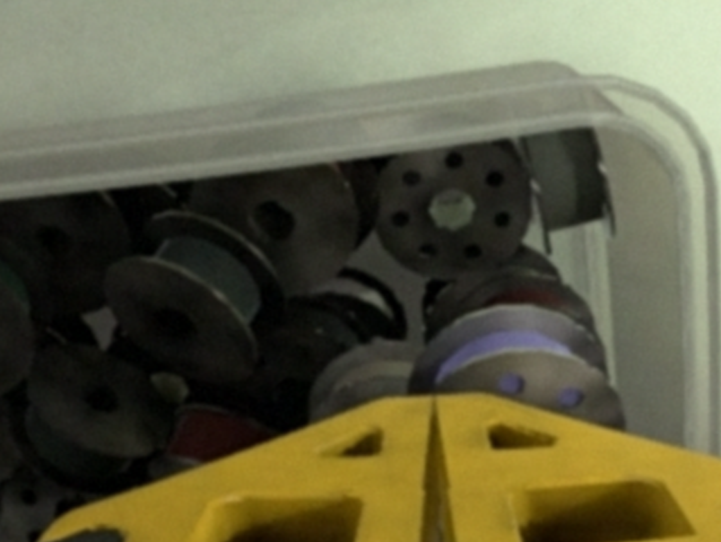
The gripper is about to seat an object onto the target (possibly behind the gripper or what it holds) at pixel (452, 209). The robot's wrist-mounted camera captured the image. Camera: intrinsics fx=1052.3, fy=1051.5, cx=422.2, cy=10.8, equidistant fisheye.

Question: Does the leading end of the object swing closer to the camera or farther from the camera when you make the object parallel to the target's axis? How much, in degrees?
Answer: closer, 1 degree
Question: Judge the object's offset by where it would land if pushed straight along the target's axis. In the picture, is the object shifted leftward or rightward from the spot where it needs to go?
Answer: It's shifted rightward.
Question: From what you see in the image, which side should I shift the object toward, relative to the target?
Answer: The left
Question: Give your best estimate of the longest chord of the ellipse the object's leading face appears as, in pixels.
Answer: 204 px
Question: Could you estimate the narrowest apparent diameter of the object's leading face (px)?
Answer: 165 px
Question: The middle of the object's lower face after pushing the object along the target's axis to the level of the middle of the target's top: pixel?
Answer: (481, 248)
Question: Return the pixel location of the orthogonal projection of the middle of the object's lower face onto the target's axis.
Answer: (471, 347)
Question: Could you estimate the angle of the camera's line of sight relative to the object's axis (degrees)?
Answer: 34 degrees
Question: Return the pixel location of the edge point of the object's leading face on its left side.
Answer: (407, 409)
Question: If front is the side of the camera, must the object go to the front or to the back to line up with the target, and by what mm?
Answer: To the front, 6.4 mm.
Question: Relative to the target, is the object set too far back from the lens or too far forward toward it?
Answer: Too far back from the lens, 6.4 mm.
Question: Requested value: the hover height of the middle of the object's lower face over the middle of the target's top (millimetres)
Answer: 33.8 mm
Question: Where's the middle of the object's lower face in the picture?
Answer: (508, 393)
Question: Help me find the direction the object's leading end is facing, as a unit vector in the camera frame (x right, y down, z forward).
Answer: [-0.04, -0.22, 0.98]
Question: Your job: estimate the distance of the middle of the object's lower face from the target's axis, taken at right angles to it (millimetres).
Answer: 7.0 mm
